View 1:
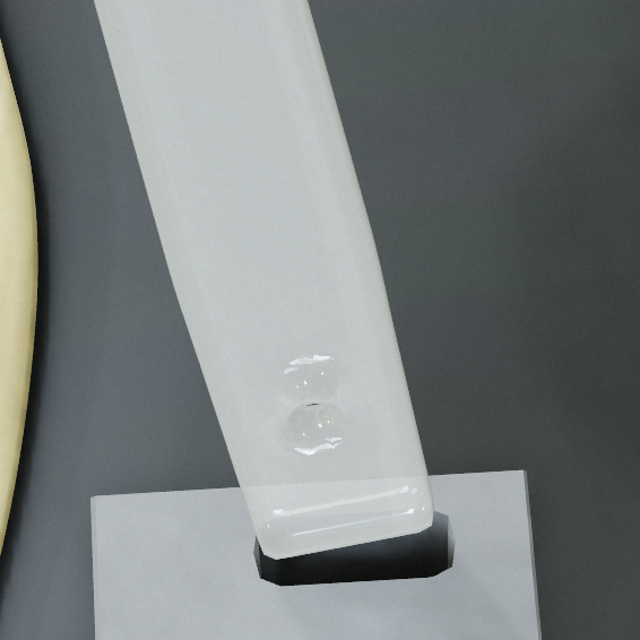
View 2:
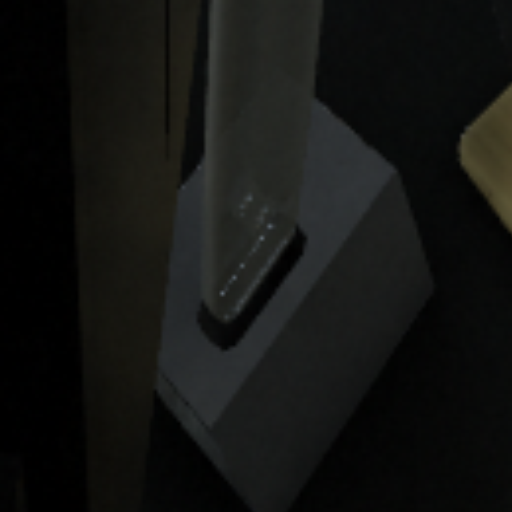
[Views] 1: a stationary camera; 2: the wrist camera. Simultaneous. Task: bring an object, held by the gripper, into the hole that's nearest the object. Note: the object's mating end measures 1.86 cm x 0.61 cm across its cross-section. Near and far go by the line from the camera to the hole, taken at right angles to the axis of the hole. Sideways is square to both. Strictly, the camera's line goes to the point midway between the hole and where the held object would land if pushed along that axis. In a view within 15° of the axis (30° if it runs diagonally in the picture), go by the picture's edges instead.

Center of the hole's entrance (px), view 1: (354, 547)
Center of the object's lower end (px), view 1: (348, 530)
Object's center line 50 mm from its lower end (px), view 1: (250, 195)
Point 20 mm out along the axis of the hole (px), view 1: (351, 453)
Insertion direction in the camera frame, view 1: [0.08, 0.46, 0.88]
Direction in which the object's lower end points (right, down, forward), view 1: [0.23, 0.61, 0.76]
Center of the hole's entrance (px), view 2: (252, 278)
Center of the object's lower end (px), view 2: (249, 266)
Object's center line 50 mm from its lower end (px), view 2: (262, 107)
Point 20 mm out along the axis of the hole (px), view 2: (222, 218)
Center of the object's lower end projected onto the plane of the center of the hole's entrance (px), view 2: (254, 276)
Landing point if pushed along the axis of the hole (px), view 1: (349, 546)

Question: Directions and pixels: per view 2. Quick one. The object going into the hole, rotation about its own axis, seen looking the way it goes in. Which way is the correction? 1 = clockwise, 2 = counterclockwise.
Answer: 1

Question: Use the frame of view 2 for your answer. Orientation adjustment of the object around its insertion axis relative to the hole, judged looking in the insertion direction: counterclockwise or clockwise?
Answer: clockwise

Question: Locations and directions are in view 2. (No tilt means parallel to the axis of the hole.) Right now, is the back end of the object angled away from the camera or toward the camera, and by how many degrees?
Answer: Toward the camera, 8 degrees

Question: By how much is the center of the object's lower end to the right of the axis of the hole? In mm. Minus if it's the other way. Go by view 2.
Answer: 0.5

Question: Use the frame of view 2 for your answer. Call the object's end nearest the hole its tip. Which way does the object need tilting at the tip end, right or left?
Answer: Right

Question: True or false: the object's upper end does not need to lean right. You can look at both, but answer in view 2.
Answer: true

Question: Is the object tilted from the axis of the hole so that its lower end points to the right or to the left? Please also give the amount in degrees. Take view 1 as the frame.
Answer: Right, 9°

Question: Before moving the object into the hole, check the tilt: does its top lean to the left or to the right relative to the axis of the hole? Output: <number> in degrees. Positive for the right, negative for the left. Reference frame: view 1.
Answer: -9

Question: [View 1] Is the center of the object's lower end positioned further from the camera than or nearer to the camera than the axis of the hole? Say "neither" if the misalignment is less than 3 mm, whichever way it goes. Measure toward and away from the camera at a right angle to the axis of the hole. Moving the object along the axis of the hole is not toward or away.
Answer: neither
